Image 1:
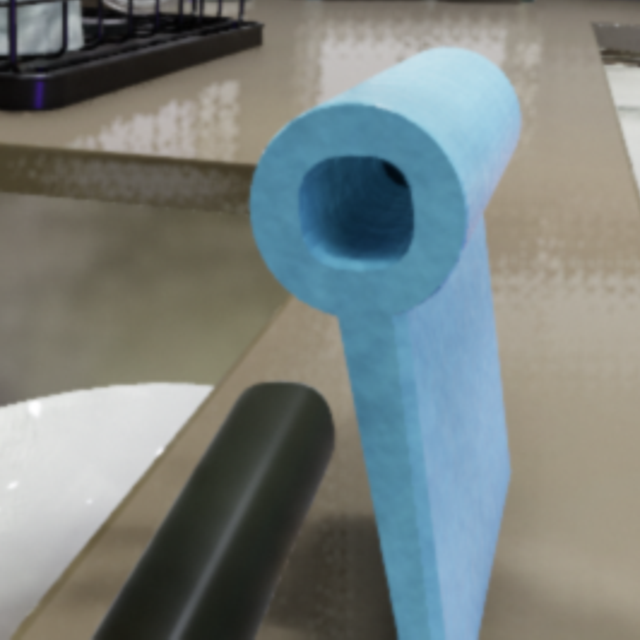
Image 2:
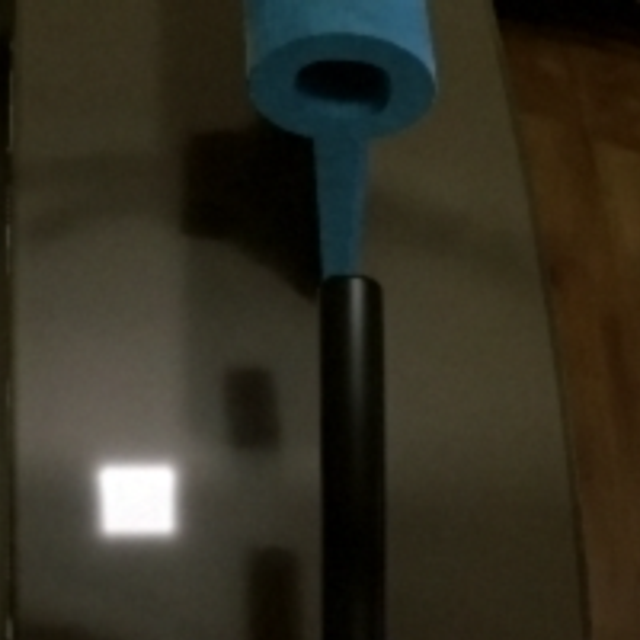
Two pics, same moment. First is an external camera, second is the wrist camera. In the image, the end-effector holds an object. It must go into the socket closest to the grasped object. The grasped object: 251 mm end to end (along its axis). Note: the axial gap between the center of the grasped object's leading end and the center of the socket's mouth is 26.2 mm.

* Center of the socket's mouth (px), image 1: (355, 213)
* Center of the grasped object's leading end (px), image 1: (290, 416)
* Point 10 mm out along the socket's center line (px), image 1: (329, 240)
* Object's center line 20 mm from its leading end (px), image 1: (194, 604)
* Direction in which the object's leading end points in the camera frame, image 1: [0.16, -0.29, 0.94]
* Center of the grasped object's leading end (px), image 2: (349, 282)
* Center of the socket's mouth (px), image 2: (342, 89)
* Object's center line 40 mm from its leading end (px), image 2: (353, 577)
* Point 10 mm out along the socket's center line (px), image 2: (347, 143)
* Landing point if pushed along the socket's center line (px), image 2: (340, 134)
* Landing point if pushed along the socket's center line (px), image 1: (367, 305)

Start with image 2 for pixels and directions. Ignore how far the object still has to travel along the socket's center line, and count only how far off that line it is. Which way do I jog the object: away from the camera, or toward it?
toward

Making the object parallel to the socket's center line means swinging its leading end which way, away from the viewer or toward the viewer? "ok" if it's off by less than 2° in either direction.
Away

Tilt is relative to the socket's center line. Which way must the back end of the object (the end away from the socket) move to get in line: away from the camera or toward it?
Toward it

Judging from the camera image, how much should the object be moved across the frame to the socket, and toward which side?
0.7 mm toward the right

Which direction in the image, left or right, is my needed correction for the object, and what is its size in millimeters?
Right, 0.7 mm

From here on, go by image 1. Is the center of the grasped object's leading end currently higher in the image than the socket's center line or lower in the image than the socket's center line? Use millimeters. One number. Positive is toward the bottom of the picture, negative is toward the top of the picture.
9.7
